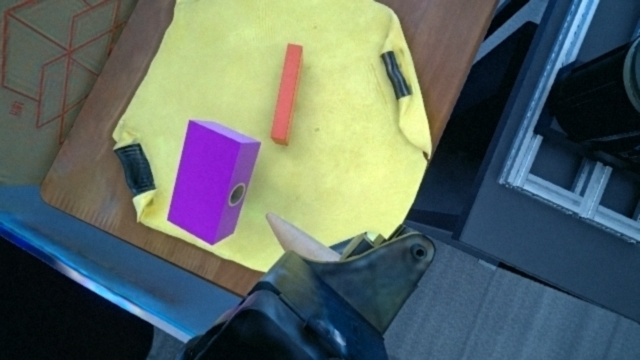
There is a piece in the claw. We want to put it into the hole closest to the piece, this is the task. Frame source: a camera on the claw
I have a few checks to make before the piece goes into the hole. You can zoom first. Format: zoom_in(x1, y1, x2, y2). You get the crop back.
zoom_in(180, 150, 360, 330)
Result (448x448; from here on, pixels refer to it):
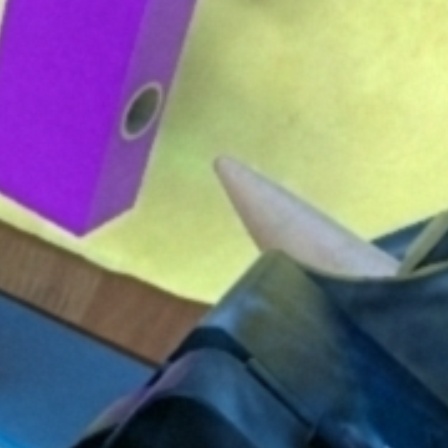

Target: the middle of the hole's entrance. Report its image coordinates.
(142, 111)

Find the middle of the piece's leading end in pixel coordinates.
(216, 158)

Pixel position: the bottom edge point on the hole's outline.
(129, 134)

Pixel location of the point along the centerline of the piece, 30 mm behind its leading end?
(292, 237)

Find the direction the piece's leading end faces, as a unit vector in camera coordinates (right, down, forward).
[-0.70, -0.63, 0.33]

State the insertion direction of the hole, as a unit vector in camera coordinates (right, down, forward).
[-0.89, -0.40, 0.21]

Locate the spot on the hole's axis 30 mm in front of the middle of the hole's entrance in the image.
(232, 156)

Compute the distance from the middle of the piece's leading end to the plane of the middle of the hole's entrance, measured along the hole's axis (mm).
27.5 mm

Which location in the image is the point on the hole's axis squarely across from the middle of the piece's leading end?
(225, 152)

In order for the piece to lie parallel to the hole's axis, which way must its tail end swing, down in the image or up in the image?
Up

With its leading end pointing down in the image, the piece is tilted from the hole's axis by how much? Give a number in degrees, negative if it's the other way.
-18

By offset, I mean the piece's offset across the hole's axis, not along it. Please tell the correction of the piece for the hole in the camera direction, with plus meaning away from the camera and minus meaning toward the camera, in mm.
+3.7 mm

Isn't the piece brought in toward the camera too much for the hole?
Yes

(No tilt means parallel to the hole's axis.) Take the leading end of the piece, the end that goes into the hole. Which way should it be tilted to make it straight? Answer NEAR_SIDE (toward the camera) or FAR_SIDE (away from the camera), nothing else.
NEAR_SIDE

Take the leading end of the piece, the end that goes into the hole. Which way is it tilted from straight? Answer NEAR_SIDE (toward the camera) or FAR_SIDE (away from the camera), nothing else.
FAR_SIDE
